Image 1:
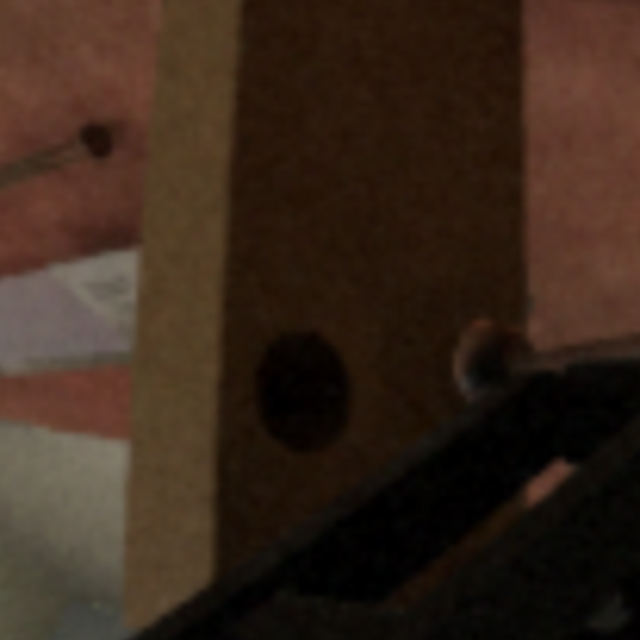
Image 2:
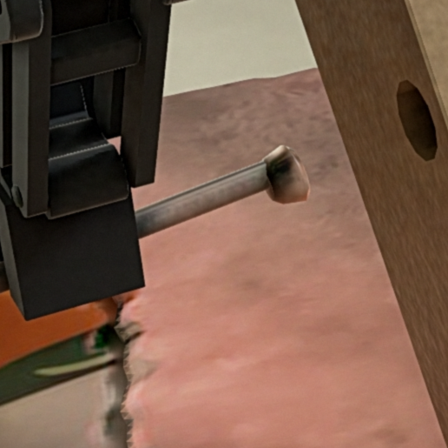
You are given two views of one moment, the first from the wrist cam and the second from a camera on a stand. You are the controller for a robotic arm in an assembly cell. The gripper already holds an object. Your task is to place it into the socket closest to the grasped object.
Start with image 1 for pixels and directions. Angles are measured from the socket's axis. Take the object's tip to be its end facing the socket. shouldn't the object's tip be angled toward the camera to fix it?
no
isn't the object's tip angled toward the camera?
yes
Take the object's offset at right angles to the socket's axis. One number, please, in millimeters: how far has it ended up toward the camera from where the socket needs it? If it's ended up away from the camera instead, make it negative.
-7.7 mm
